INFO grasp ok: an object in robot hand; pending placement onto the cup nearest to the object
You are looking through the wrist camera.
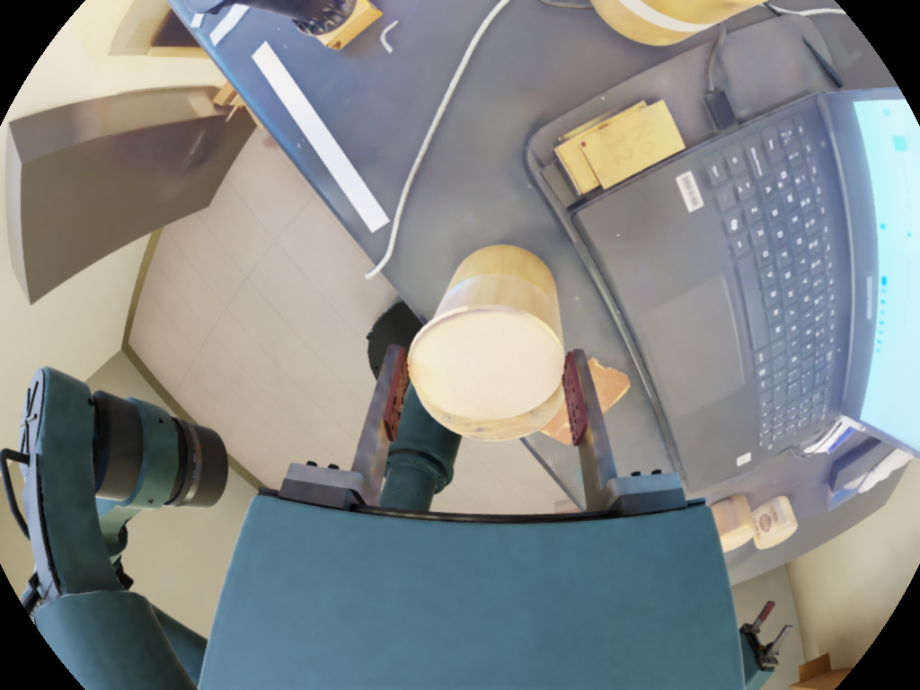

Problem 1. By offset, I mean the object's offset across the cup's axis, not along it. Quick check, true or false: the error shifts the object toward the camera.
True
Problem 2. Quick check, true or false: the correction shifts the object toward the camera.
False
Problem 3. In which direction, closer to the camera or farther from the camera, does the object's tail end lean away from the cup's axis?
Farther
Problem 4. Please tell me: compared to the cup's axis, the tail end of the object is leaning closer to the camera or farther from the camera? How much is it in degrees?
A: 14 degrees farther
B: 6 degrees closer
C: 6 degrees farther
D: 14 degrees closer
C
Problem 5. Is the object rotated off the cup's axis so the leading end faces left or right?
Left
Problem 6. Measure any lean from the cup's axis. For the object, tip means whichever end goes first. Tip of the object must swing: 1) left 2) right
2
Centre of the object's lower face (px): (485,368)
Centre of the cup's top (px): (486,396)
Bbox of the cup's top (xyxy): [419, 337, 556, 441]
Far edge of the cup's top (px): (478,440)
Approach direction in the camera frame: [0.17, -0.55, 0.82]
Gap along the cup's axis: 8.8 mm
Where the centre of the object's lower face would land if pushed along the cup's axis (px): (488,357)
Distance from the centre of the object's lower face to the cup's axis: 25.1 mm
